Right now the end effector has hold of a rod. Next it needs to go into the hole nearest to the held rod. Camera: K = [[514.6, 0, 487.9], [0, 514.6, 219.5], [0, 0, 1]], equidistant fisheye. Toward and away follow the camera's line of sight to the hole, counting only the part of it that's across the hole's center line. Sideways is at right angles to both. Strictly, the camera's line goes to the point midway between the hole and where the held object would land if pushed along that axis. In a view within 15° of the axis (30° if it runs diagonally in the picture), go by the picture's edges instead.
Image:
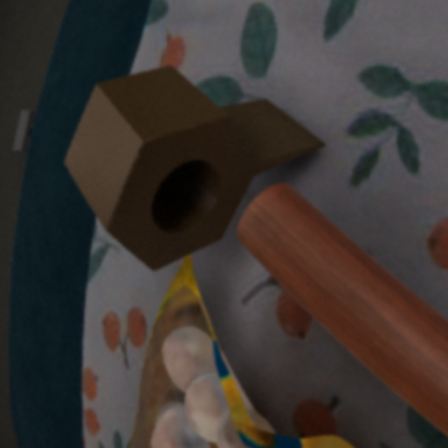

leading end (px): (266, 213)
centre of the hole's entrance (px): (187, 197)
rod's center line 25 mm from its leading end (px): (316, 261)
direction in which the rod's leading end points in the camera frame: [-0.78, -0.61, 0.15]
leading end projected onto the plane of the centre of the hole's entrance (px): (212, 162)
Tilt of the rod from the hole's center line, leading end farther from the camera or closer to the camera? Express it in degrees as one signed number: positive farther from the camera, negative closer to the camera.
-7
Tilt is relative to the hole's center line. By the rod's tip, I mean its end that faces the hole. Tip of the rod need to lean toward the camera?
No
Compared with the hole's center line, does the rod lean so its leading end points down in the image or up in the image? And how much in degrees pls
1° up
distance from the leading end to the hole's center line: 16.4 mm
